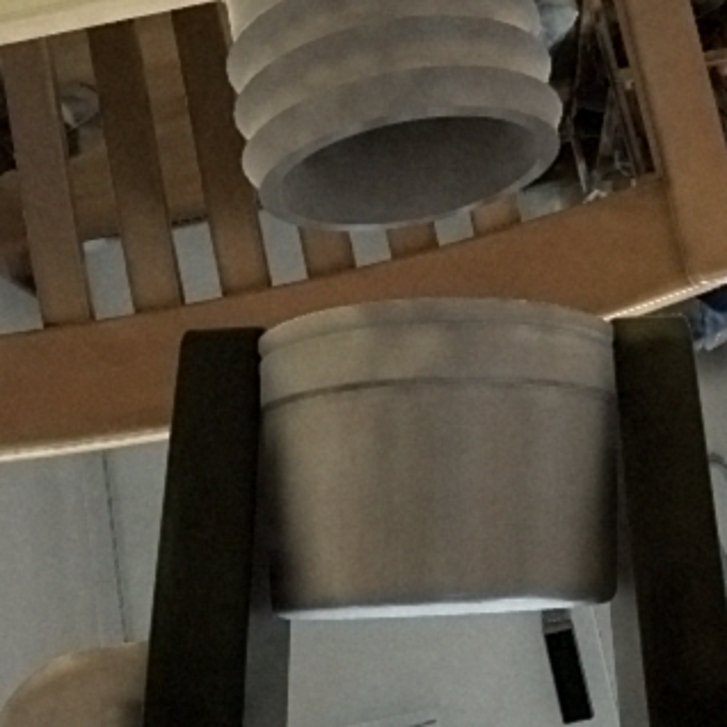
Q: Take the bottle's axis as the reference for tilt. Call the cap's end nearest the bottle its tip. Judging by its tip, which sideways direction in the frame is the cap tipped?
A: Right
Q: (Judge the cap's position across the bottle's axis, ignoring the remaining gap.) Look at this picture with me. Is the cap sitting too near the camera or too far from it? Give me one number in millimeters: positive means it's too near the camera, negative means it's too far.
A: -14.3 mm
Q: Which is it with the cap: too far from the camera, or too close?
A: Too far from the camera, 14.3 mm.
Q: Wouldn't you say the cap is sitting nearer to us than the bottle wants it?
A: No
